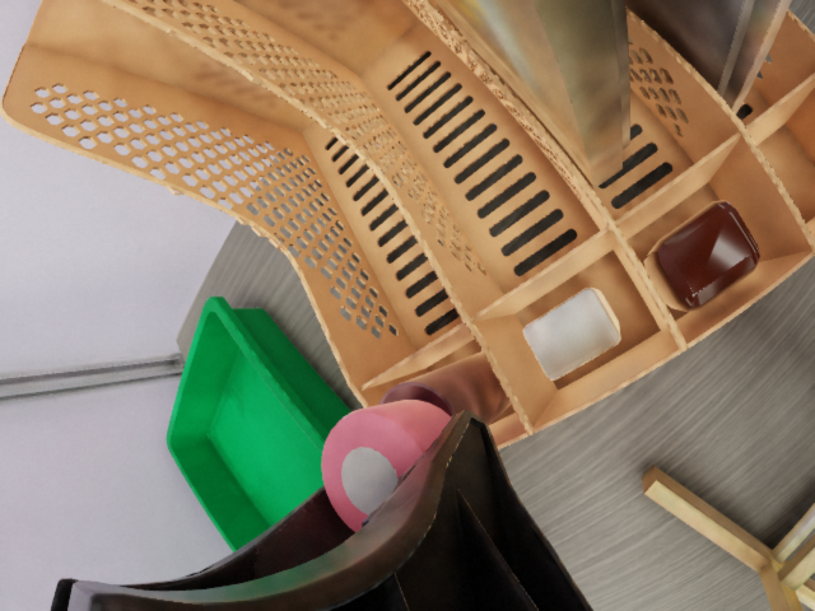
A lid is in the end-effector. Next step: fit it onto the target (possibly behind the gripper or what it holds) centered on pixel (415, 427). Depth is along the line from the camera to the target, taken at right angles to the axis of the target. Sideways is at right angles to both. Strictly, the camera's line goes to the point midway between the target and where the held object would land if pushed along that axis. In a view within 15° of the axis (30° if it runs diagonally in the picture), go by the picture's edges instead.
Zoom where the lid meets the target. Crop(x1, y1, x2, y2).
crop(310, 240, 630, 560)
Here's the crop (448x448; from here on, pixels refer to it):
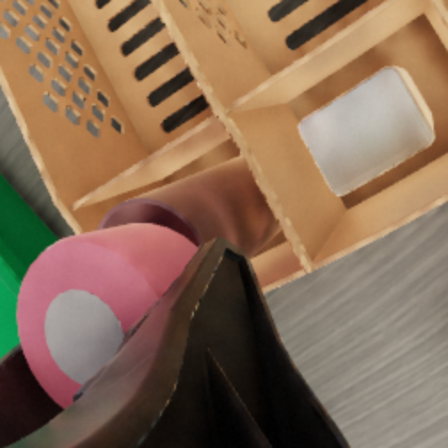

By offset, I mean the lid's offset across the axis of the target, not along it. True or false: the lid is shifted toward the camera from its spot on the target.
True

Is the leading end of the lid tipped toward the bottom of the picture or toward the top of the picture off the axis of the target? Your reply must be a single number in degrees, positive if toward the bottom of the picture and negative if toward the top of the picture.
7

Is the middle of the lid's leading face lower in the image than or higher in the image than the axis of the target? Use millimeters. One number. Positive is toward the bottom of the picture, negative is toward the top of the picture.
11.1

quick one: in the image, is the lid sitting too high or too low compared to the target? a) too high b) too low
b

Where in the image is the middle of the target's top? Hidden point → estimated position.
x=147, y=262

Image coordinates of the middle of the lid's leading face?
x=147, y=311

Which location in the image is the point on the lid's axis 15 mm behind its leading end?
x=111, y=327

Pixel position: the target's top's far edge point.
x=105, y=291

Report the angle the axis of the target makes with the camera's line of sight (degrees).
35°

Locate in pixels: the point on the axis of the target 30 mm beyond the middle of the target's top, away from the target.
x=92, y=294

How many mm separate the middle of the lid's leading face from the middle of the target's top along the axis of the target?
32.8 mm

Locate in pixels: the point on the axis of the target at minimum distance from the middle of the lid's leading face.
x=86, y=298

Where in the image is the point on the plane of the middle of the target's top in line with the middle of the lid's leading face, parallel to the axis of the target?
x=201, y=270

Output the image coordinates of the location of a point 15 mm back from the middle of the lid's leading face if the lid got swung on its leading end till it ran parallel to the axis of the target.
x=114, y=334
